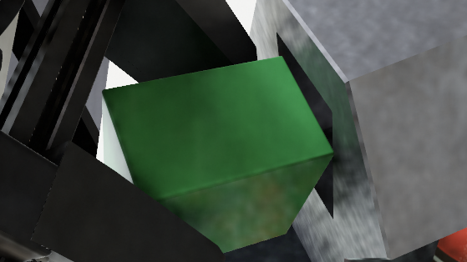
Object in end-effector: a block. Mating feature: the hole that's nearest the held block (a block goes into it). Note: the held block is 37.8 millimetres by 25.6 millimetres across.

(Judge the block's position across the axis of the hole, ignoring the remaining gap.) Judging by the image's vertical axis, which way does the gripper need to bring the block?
Up
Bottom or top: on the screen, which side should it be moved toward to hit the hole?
top
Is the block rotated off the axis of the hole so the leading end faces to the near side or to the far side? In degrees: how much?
far side, 13°
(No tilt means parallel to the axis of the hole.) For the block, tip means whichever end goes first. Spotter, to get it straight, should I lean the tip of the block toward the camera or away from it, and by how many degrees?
Toward the camera, 13°
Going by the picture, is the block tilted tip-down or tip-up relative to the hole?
tip-down
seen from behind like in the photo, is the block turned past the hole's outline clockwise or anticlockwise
clockwise
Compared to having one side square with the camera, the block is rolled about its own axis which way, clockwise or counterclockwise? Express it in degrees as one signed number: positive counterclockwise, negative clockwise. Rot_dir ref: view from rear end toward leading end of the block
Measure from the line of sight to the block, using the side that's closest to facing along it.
27
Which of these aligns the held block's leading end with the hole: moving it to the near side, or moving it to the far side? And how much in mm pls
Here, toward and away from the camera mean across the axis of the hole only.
near side, 3 mm
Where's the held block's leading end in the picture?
(284, 151)
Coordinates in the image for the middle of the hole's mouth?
(306, 130)
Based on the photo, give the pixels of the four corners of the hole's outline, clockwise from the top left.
(276, 30), (332, 111), (333, 220), (288, 144)
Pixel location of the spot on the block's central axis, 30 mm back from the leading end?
(159, 183)
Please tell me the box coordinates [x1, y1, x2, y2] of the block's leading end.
[247, 54, 336, 234]
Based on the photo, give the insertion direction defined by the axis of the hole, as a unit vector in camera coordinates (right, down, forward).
[0.92, -0.37, 0.12]
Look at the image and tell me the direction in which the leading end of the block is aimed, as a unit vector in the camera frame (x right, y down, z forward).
[0.91, -0.23, 0.34]
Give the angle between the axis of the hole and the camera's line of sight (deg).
76°
